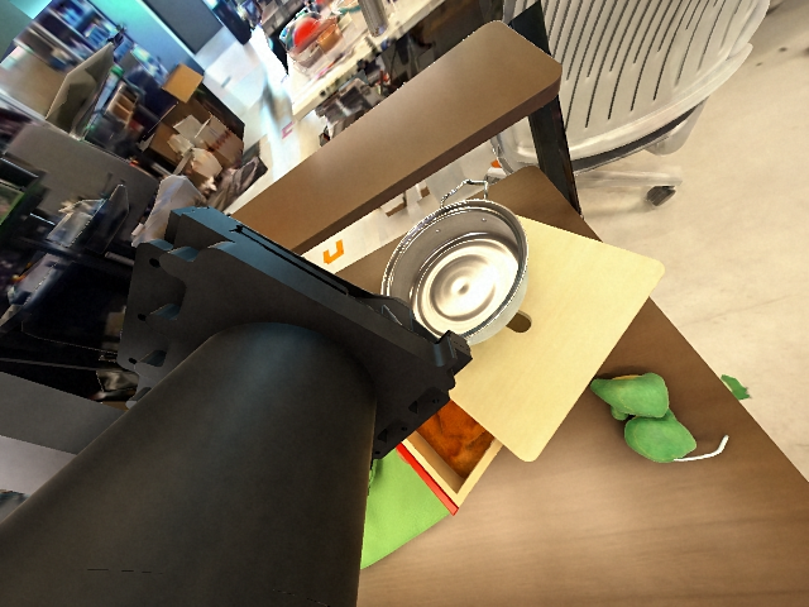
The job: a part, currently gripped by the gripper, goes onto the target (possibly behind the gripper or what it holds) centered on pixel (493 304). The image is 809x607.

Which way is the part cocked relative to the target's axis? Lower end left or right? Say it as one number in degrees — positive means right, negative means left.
+11
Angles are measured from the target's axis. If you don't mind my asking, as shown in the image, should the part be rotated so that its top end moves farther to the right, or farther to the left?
Its top end should move 11° farther to the right.
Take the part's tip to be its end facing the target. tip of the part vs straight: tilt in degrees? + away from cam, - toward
-9°
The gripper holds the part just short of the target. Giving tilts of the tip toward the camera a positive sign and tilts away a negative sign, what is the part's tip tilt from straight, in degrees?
+9°
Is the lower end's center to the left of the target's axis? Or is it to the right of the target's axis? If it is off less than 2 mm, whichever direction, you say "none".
Left
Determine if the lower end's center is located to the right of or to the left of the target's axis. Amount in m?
Left, 0.0158 m
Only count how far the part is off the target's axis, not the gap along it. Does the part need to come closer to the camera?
Yes.
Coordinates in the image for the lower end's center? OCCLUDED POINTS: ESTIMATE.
[461, 287]
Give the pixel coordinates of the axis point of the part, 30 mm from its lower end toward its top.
[440, 267]
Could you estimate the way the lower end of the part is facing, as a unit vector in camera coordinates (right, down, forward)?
[0.61, 0.37, 0.71]
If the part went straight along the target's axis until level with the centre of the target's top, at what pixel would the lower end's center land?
[468, 299]
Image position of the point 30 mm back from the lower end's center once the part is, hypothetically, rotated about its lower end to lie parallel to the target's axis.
[451, 269]
